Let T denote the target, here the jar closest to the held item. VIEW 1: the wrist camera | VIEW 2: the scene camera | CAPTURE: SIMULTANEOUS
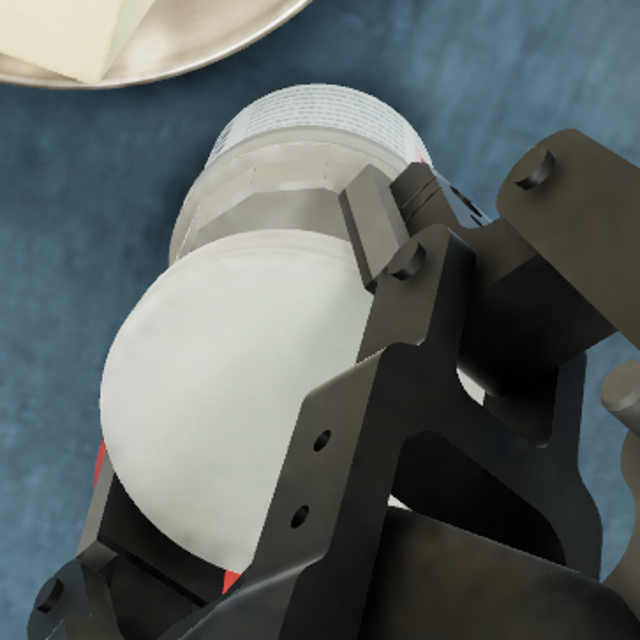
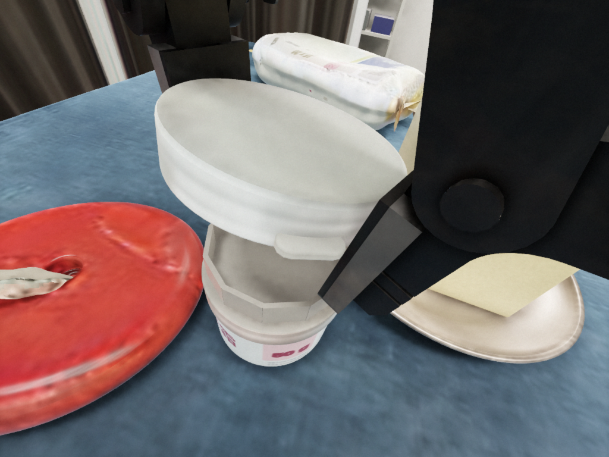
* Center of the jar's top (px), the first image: (302, 304)
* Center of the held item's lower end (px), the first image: (288, 394)
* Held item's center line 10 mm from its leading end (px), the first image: (278, 425)
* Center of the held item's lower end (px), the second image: (284, 169)
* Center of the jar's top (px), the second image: (281, 239)
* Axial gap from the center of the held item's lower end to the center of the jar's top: 25.2 mm
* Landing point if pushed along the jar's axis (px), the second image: (277, 238)
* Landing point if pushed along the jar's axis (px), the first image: (300, 311)
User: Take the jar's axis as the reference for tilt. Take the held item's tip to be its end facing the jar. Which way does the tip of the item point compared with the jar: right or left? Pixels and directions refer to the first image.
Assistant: Right
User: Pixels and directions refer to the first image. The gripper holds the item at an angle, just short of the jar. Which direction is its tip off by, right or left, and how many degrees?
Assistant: Right, 4 degrees
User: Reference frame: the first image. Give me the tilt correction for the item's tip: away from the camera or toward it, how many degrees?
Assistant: Toward the camera, 8°
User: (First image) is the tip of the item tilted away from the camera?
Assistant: yes
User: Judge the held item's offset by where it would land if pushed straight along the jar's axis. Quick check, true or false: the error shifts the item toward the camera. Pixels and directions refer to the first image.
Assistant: False
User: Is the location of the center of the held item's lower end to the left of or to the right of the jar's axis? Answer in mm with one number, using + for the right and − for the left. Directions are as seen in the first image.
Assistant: -0.1
